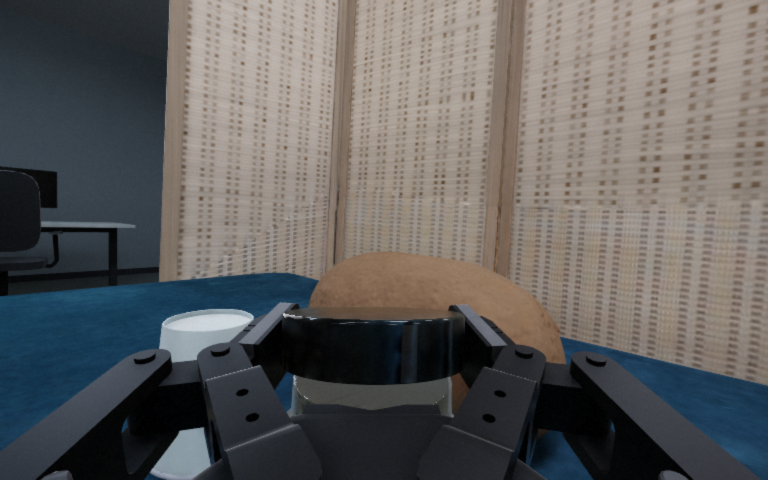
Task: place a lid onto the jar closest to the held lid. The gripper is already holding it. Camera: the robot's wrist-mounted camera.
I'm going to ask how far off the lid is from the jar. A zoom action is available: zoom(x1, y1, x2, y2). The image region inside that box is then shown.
zoom(260, 210, 530, 480)
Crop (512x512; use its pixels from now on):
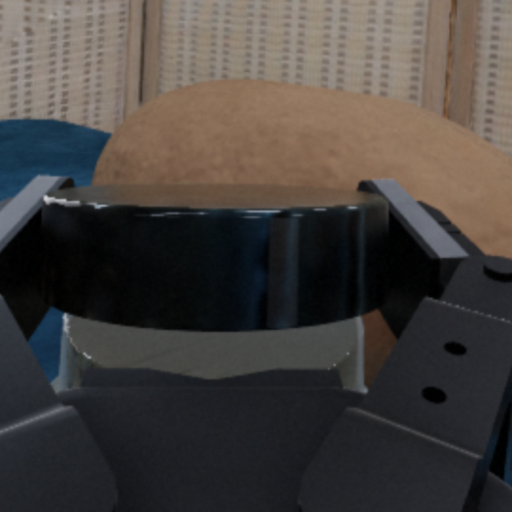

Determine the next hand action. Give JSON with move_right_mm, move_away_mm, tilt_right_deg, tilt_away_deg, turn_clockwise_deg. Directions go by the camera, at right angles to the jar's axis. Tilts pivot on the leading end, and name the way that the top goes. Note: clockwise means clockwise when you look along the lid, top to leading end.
{"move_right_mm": 0.1, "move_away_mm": 3.3, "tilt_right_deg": 1, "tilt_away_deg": -10, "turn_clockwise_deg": 0}

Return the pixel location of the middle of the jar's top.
[214, 309]

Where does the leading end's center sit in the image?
[215, 285]

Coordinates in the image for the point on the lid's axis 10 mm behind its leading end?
[216, 231]

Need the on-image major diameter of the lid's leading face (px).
351 px

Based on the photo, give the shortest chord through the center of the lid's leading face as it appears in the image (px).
75 px

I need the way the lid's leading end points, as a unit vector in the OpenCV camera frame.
[-0.01, 0.99, -0.12]

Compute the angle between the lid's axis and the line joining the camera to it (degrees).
79 degrees

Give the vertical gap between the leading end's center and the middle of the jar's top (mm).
6 mm

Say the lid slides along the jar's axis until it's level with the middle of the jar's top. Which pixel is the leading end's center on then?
[213, 316]

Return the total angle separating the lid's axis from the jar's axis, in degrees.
10 degrees
